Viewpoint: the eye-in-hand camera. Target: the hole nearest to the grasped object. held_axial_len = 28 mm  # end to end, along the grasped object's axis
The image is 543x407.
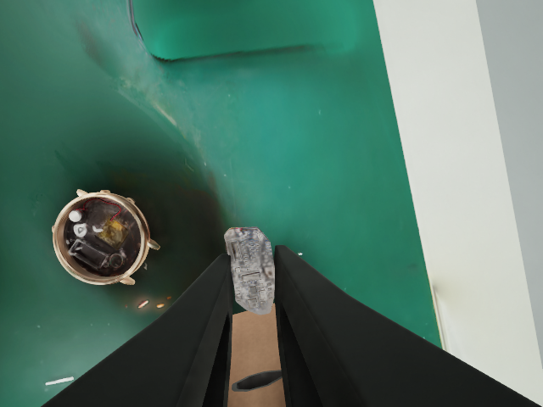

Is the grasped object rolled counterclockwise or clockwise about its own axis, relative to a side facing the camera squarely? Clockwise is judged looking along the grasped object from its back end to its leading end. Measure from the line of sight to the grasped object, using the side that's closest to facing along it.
Clockwise
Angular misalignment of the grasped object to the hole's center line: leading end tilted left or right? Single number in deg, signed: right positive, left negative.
-6
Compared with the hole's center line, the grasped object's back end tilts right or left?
Right
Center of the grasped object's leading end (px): [262, 313]
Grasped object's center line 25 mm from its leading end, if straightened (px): [235, 240]
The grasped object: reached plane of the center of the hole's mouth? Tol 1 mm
No
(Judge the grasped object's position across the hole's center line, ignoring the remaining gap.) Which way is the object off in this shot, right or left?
It's off to the right.
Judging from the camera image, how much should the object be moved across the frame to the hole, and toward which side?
7.9 mm toward the left
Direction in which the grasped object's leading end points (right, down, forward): [0.17, 0.93, 0.33]
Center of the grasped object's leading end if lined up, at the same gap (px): [238, 330]
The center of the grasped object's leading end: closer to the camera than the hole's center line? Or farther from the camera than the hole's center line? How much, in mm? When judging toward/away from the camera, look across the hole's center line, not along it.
Farther, 1.5 mm
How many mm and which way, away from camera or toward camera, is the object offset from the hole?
1.5 mm away from the camera.
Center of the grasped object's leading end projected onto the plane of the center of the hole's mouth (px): [281, 363]
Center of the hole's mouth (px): [259, 380]
